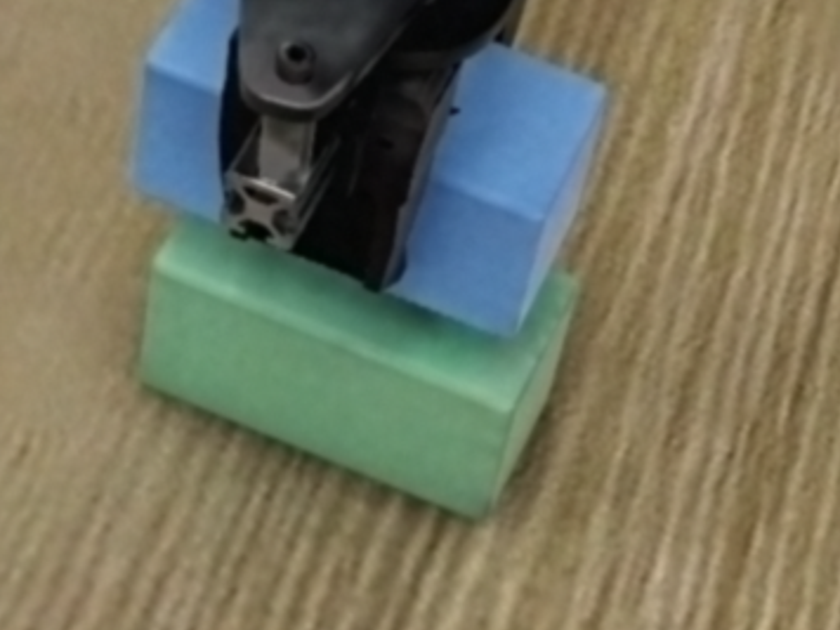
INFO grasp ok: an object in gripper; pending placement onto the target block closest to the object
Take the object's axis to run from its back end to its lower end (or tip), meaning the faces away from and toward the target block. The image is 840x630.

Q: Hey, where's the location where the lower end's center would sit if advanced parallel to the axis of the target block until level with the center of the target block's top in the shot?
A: (346, 250)

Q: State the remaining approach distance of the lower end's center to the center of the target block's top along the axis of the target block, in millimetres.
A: 10.9 mm

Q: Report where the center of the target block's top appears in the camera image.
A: (366, 266)

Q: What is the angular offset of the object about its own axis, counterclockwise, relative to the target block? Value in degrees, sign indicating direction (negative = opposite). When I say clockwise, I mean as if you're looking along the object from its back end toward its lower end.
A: -1

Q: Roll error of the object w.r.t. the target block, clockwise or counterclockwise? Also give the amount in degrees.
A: Clockwise, 1 degree

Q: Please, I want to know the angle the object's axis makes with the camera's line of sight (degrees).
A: 42 degrees

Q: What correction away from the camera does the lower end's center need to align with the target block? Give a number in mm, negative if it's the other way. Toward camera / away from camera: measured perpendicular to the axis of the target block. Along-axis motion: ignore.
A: -2.4

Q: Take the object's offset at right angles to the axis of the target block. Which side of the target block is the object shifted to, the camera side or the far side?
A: The far side, 2.4 mm.

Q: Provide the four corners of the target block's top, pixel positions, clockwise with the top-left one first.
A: (222, 133), (580, 268), (516, 405), (146, 263)

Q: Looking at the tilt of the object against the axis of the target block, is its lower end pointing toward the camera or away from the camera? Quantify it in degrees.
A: 0 degrees

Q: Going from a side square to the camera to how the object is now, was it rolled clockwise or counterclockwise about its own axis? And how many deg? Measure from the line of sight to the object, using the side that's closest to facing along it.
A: Clockwise, 14 degrees
